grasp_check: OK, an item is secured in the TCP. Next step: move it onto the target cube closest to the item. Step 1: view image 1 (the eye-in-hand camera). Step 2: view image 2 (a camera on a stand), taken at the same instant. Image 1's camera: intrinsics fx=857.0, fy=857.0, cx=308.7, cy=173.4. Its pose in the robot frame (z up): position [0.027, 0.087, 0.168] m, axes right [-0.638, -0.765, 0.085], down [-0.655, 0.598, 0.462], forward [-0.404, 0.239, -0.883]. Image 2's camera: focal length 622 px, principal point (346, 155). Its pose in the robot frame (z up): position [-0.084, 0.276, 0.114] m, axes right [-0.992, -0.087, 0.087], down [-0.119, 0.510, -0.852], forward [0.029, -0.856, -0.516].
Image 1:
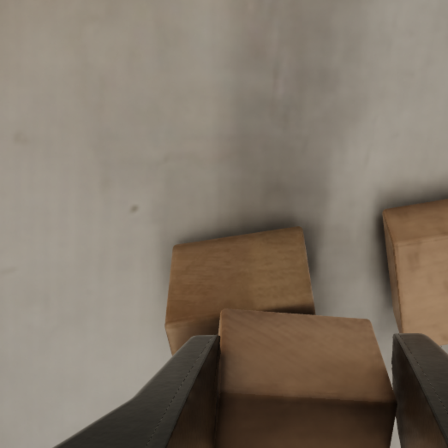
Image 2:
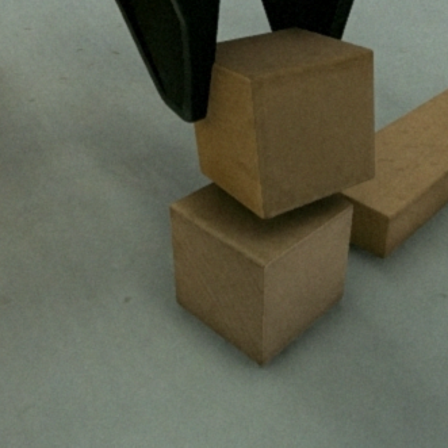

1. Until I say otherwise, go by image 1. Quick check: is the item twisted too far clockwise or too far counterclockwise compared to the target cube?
clockwise
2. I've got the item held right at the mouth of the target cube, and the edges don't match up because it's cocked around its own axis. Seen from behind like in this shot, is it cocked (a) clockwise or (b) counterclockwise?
a
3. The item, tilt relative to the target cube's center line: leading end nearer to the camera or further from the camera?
further
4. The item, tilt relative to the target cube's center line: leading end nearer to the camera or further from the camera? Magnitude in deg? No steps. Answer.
10° further
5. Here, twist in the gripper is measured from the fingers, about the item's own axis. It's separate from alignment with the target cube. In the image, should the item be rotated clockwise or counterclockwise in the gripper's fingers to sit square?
counterclockwise
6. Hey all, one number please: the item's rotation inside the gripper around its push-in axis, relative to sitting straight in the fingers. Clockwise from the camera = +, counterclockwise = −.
8°
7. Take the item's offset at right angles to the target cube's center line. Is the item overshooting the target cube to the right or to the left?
right
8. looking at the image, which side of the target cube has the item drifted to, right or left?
right
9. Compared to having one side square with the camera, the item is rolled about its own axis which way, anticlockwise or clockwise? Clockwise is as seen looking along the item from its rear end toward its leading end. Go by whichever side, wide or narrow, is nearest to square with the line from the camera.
clockwise
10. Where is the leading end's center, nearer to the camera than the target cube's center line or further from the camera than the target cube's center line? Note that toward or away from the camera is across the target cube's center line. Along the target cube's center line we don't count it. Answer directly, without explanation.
nearer
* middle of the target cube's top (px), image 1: (250, 372)
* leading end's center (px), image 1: (288, 378)
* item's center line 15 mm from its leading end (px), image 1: (293, 421)
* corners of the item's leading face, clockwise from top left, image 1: (220, 306), (371, 317), (350, 445), (207, 437)
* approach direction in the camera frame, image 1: [-0.08, -0.46, 0.88]
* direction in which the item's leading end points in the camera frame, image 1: [-0.09, -0.31, 0.95]
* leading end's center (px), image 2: (286, 176)
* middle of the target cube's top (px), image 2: (263, 203)
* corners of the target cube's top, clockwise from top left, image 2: (166, 203), (262, 154), (356, 202), (264, 266)
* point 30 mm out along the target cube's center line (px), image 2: (266, 81)
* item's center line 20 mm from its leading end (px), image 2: (280, 93)
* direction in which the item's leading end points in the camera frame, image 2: [0.03, 0.91, 0.41]
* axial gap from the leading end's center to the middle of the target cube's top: 3.8 mm
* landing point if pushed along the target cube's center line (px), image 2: (285, 189)
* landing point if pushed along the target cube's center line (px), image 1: (286, 366)
